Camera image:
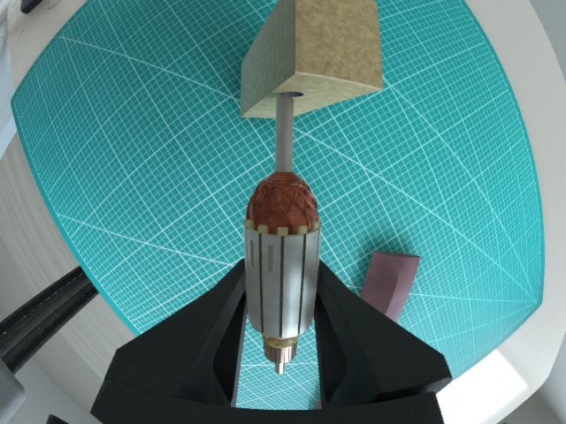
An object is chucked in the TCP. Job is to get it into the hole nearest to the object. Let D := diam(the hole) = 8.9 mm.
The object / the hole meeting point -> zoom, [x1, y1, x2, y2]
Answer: [230, 60, 350, 180]
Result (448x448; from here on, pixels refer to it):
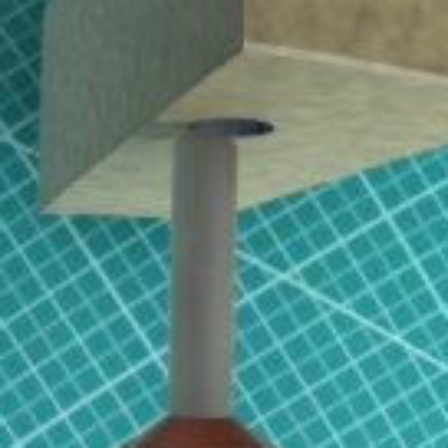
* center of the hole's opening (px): (230, 128)
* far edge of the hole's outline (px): (230, 137)
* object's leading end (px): (205, 136)
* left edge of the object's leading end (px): (172, 136)
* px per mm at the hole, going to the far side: 2.2
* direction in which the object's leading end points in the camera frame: [0.02, -0.96, -0.28]
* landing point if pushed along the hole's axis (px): (205, 123)
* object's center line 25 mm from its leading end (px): (200, 380)
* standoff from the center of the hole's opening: 1 mm
